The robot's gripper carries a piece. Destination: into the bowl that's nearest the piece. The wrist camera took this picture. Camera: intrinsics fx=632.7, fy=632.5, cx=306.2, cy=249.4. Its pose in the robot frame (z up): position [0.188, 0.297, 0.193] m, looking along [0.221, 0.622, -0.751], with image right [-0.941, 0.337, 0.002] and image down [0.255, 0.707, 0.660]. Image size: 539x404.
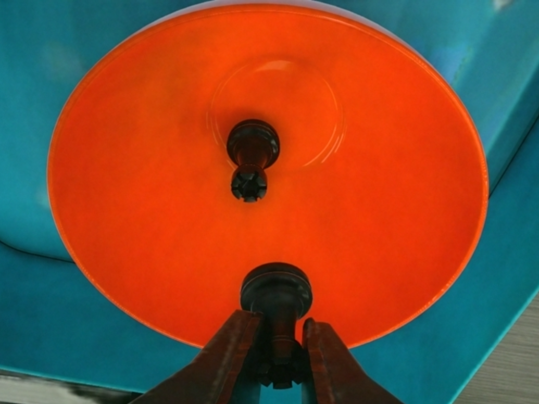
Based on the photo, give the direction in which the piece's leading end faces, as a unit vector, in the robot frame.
[0.09, -0.01, -1.00]

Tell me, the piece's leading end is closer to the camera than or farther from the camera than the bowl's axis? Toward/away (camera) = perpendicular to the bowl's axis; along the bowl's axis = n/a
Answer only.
farther

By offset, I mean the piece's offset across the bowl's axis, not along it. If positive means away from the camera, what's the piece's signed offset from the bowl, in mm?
+5.5 mm

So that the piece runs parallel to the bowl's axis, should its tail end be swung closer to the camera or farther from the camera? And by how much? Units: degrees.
1.4° farther

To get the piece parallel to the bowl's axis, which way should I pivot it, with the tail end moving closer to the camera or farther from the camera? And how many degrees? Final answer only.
1.4° farther

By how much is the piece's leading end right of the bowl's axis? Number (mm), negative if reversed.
2.5

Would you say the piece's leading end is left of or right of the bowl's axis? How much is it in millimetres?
2.5 mm right

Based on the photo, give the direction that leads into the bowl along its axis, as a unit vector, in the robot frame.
[0.00, 0.00, -1.00]
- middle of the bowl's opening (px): x=269, y=221
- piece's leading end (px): x=275, y=286
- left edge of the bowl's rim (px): x=56, y=209
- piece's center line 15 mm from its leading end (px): x=278, y=331
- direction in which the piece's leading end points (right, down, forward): [-0.09, -0.64, 0.76]
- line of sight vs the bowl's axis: 38.9°
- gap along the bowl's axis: 18.6 mm
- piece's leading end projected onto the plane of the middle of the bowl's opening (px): x=278, y=238
